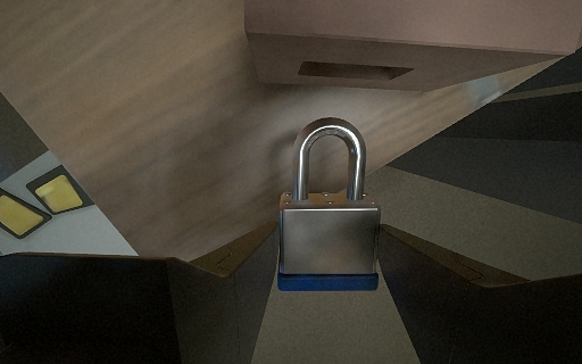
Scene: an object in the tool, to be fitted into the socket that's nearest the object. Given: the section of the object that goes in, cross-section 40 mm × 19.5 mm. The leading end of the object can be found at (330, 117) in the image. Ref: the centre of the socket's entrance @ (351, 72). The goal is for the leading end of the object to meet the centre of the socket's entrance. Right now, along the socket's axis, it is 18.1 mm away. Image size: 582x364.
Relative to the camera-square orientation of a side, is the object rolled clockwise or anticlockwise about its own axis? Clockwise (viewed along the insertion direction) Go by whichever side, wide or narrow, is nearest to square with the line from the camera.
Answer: Clockwise
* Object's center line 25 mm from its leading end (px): (328, 179)
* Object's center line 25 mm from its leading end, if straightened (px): (326, 179)
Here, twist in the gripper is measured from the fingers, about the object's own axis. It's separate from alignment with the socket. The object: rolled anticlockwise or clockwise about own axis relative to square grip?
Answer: Clockwise
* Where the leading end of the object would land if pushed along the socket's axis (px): (334, 67)
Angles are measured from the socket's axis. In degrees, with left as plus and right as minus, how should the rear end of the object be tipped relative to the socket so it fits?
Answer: +2°
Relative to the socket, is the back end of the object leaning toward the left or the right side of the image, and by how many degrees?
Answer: Toward the right side, 2 degrees
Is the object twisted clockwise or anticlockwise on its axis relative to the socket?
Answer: Anticlockwise
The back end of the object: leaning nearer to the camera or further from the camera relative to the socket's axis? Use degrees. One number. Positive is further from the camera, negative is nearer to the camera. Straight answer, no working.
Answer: 1
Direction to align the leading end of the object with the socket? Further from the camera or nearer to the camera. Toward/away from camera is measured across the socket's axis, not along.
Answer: Further
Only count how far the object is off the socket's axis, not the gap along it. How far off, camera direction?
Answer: 7.0 mm too close to the camera.
